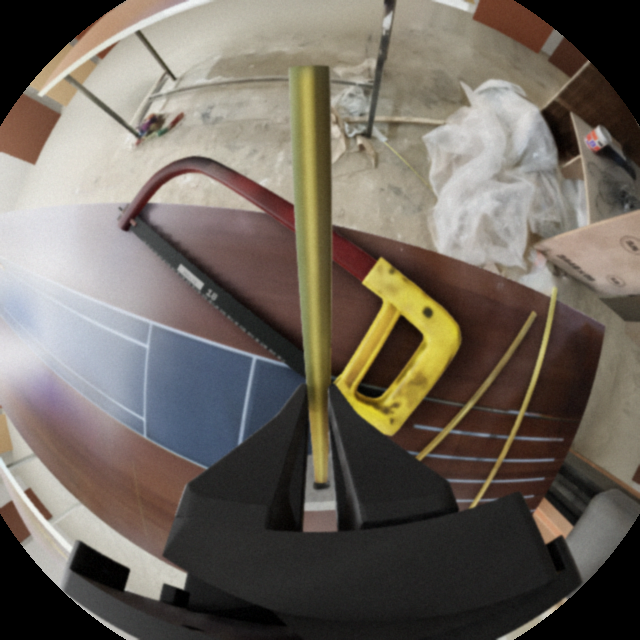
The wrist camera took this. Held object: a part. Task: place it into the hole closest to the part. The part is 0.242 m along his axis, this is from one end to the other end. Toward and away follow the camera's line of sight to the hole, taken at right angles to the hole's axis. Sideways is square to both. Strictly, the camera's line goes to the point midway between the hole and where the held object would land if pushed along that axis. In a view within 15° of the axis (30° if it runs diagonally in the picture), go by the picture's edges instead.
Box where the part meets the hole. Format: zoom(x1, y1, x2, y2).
zoom(280, 410, 380, 510)
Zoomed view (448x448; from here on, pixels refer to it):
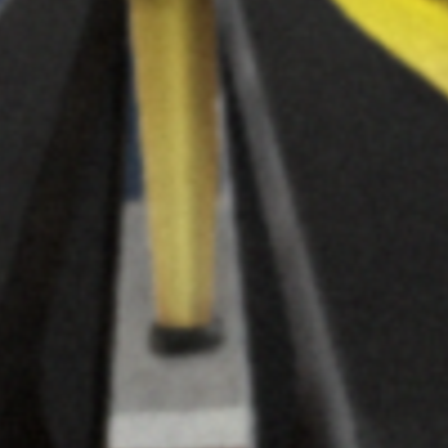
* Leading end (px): (184, 315)
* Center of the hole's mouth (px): (187, 334)
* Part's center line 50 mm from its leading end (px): (180, 216)
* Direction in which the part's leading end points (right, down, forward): [0.01, 0.80, 0.59]
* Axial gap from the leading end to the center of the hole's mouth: 13.6 mm
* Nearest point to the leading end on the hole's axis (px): (171, 302)
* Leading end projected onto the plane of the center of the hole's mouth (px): (200, 346)
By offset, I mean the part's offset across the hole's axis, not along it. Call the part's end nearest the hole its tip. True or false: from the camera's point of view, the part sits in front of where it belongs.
True
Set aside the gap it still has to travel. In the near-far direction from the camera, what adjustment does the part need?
Move it farther from the camera.
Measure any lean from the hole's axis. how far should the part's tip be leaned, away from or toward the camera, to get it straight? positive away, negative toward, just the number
-15°
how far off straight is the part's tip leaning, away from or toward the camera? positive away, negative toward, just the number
+15°
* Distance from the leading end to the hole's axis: 4.1 mm
